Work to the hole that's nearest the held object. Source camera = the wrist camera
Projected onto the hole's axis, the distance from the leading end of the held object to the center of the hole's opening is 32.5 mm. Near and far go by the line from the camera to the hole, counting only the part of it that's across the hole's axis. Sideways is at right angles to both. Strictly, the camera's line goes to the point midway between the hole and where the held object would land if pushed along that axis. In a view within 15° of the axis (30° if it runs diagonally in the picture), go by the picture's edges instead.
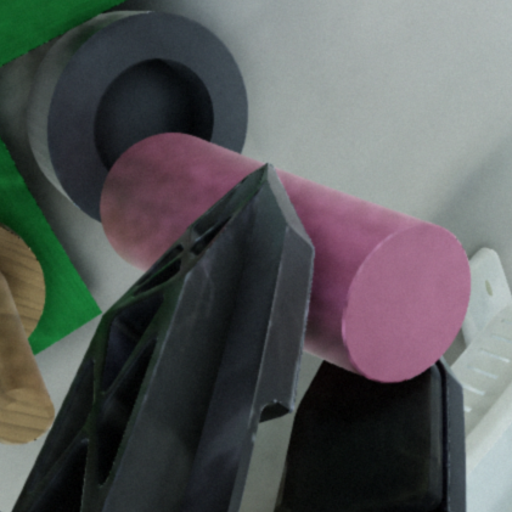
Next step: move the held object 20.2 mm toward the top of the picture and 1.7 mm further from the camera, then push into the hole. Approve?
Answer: No. Tilt the held object's back end 3.3 degrees toward the bottom of the picture and 12.0 degrees further from the camera, pivoting on its leading end. Then make that move, and push it straight in.

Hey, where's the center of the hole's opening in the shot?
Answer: (156, 125)

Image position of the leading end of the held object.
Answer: (171, 204)

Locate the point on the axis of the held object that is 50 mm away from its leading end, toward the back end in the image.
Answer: (247, 239)

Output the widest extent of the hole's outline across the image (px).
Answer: 133 px

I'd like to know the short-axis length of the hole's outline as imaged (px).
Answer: 117 px

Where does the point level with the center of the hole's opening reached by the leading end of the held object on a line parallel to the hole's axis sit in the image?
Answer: (125, 177)

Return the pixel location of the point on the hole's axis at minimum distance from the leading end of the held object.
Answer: (206, 144)

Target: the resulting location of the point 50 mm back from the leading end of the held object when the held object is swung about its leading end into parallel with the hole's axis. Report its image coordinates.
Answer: (277, 265)

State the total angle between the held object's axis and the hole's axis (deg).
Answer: 12.4 degrees

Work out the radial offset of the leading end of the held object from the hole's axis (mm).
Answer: 20.2 mm
